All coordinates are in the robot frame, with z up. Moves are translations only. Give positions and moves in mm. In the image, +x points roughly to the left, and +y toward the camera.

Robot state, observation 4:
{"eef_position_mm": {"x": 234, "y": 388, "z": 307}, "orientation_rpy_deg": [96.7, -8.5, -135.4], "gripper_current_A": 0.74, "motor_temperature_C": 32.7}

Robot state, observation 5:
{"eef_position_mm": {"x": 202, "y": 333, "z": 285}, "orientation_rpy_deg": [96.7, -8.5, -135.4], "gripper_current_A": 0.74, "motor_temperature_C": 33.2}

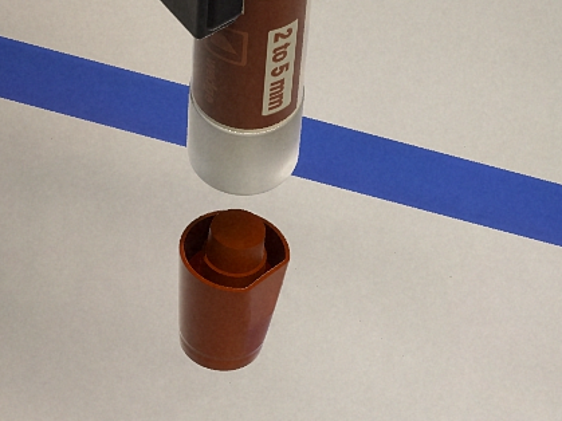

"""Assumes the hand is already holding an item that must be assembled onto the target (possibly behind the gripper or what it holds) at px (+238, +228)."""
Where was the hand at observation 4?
{"x": 234, "y": 388, "z": 307}
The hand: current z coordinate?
285
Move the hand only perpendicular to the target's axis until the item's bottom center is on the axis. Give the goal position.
{"x": 201, "y": 331, "z": 285}
